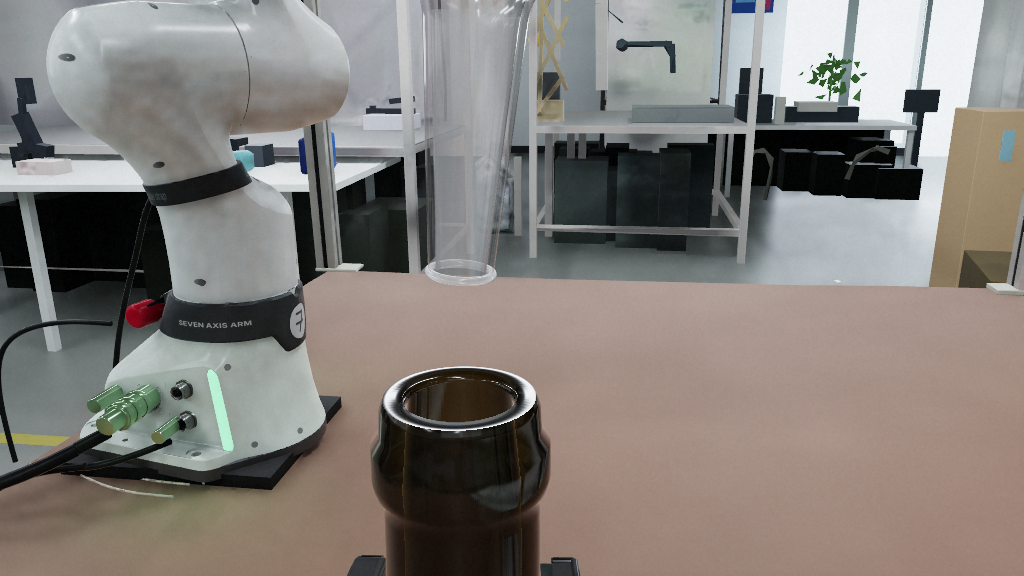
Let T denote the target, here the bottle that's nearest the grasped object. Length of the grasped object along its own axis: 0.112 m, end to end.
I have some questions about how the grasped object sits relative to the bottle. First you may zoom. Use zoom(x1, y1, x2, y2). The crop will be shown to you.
zoom(220, 0, 690, 470)
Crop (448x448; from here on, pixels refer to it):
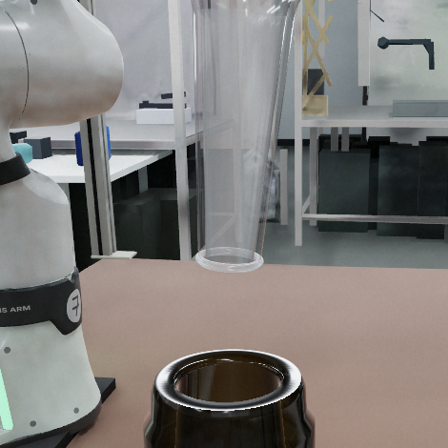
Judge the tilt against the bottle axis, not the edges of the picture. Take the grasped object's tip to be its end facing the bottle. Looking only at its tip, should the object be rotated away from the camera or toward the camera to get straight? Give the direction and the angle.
Toward the camera, 1.6°
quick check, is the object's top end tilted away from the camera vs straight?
no
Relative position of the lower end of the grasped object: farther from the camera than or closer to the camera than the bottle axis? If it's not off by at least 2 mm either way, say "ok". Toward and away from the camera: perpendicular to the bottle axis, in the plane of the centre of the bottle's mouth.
ok
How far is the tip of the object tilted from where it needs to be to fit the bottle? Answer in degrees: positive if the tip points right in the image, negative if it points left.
-4.7°
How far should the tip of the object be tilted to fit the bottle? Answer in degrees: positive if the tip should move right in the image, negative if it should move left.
+4.7°
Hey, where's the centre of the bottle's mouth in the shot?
[228, 377]
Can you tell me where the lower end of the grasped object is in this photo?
[229, 263]
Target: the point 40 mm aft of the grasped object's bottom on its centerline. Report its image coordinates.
[242, 30]
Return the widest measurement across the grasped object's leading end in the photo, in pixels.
69 px
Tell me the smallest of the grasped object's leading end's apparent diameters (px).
20 px
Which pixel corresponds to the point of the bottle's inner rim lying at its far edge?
[228, 356]
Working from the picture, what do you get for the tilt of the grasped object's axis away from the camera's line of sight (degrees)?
73.1°
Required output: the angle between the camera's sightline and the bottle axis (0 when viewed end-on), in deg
65.8°
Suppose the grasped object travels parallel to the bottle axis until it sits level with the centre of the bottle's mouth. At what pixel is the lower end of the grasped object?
[232, 377]
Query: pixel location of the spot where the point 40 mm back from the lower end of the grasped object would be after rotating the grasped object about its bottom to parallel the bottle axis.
[222, 29]
